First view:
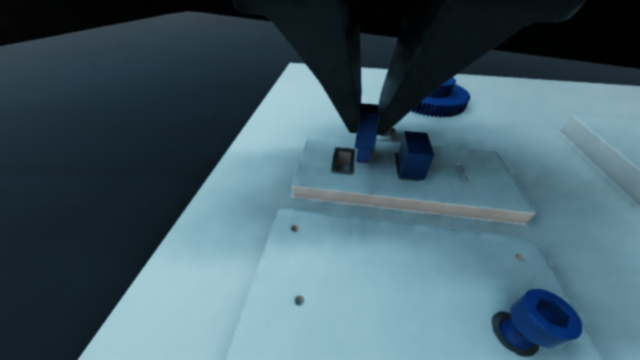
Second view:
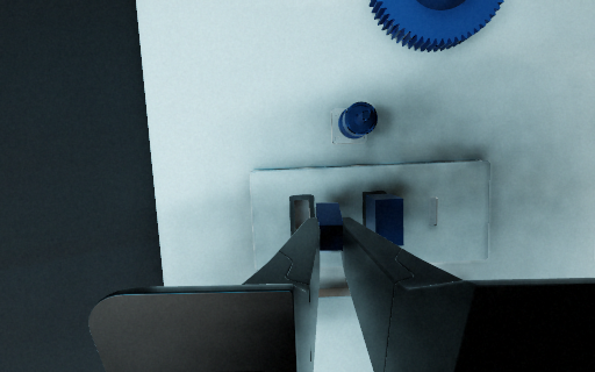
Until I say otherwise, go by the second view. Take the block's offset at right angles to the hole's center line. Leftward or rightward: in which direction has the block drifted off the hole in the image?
Rightward

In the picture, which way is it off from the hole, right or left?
right

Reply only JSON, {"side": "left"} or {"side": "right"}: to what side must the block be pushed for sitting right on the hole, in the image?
{"side": "left"}
